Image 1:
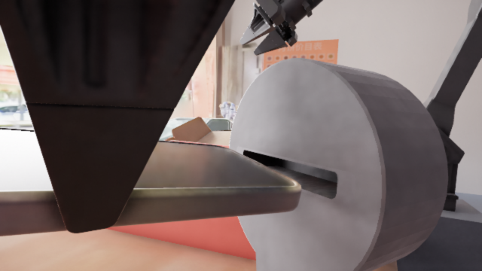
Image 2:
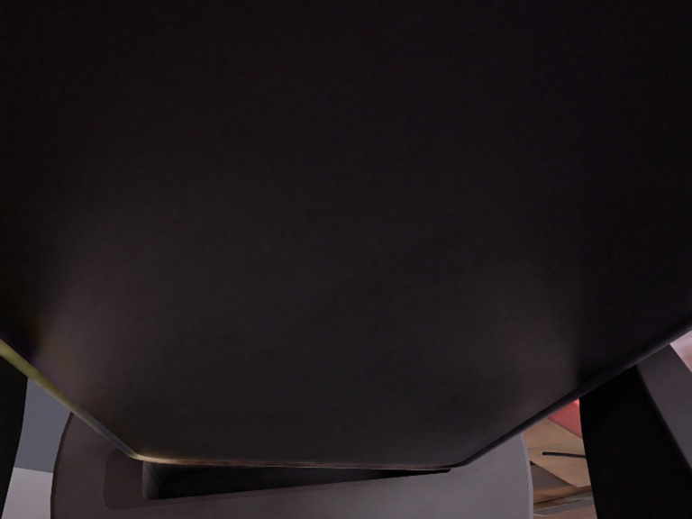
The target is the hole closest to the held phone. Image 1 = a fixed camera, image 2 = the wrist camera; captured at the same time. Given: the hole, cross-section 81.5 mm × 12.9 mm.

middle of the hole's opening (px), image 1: [279, 169]
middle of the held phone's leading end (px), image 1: [257, 171]
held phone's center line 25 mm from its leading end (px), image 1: [217, 170]
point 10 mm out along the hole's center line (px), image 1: [265, 170]
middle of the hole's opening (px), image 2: [301, 461]
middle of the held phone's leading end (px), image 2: [302, 445]
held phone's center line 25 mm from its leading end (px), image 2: [305, 424]
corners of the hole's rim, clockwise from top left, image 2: [143, 449], [445, 424], [454, 471], [141, 501]
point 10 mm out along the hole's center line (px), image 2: [303, 450]
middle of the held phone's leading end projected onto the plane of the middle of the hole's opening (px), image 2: [299, 462]
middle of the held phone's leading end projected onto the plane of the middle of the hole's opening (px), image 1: [280, 169]
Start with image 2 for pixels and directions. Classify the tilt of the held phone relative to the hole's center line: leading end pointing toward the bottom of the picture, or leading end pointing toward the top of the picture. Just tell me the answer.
up
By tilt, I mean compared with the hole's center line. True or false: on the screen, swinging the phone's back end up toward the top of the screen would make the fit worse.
False
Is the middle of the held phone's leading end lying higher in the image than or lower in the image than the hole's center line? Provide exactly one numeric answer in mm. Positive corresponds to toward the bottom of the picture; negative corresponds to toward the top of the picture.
0.3
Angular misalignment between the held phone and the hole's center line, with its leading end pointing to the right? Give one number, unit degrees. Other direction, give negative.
1.1
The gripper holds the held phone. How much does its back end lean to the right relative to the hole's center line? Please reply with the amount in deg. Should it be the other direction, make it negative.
-1.1
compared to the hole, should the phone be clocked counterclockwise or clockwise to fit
counterclockwise
